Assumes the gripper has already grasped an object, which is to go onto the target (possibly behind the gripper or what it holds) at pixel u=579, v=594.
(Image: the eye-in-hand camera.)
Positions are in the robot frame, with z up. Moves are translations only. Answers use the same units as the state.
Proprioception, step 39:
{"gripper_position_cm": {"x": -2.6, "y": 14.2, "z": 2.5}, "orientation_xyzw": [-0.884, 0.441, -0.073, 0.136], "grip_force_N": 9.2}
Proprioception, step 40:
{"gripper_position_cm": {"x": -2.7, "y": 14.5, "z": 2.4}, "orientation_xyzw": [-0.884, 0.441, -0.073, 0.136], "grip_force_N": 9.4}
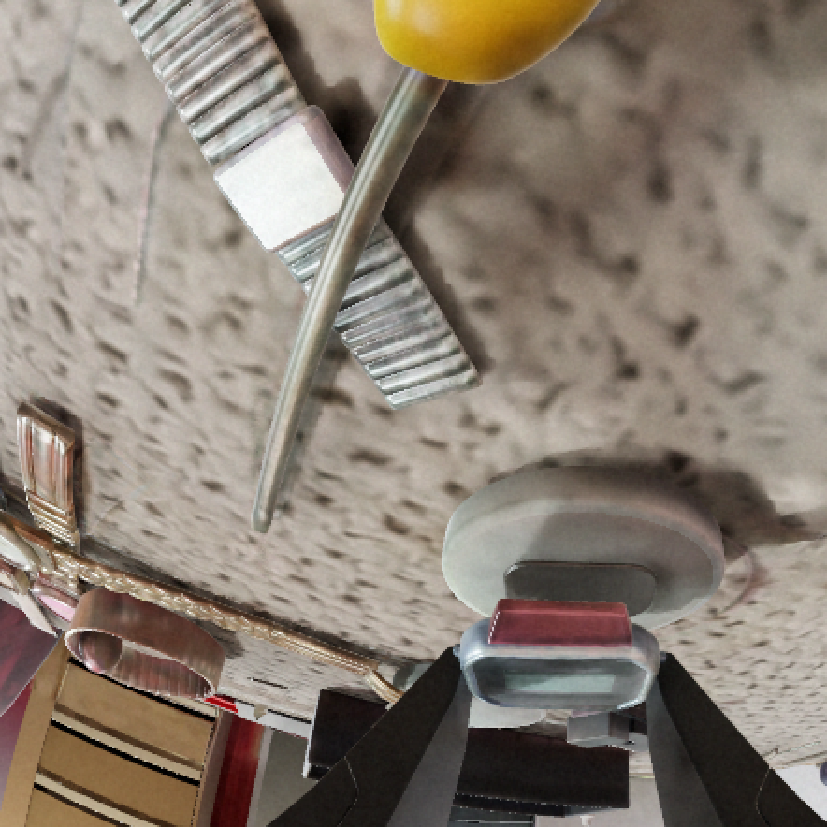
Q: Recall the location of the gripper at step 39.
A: {"x": -2.6, "y": 14.2, "z": 2.5}
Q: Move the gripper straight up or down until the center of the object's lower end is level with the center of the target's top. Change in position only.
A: {"x": 0.0, "y": 0.0, "z": -1.2}
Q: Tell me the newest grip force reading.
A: 9.4 N
